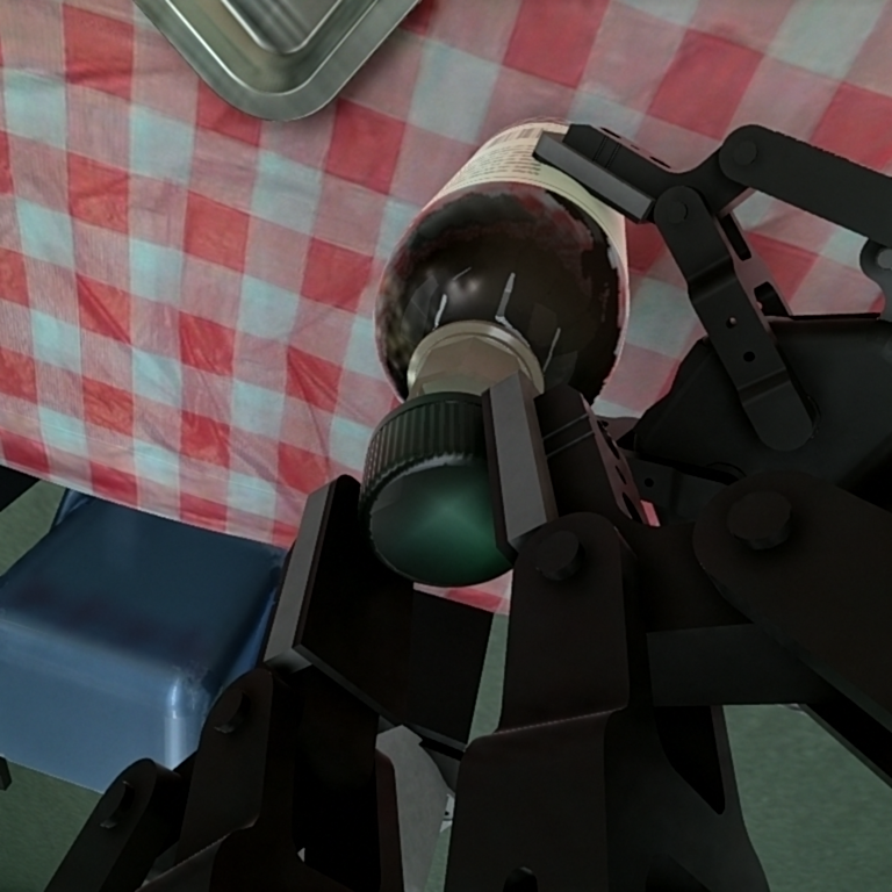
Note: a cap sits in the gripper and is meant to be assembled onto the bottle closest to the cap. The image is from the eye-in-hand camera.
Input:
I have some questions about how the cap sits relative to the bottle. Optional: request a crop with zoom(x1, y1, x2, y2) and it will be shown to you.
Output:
zoom(350, 320, 600, 570)
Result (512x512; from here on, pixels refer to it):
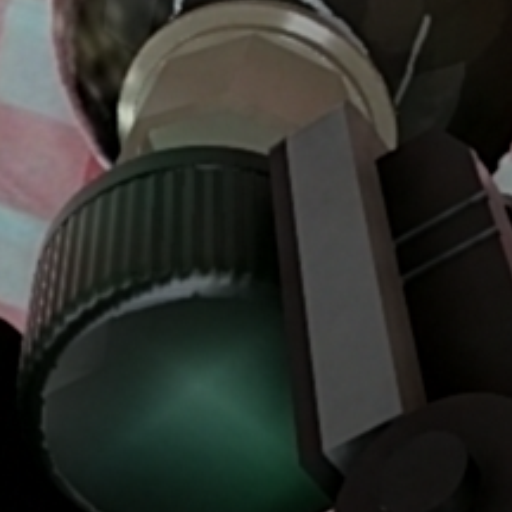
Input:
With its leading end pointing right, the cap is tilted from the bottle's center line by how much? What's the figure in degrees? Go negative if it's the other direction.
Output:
-12
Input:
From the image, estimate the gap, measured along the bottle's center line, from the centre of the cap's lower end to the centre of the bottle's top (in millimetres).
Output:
11.6
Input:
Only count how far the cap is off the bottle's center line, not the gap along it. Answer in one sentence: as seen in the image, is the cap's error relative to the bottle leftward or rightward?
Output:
Its error is rightward.
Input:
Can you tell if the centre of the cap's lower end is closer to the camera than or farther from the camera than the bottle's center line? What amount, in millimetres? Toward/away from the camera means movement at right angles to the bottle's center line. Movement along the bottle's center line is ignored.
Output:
1.0 mm farther
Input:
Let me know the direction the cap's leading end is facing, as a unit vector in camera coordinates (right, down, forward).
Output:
[0.01, -0.58, 0.82]
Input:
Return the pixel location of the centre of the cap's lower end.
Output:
[205, 290]
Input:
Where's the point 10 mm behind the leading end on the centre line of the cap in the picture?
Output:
[205, 364]
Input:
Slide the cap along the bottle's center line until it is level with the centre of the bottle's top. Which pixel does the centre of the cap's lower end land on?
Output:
[230, 222]
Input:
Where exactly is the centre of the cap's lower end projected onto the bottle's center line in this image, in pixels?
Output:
[201, 279]
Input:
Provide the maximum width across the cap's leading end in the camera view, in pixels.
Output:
341
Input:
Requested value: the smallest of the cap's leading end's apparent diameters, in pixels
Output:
274
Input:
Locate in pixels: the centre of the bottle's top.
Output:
[226, 211]
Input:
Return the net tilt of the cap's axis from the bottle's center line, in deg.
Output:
12
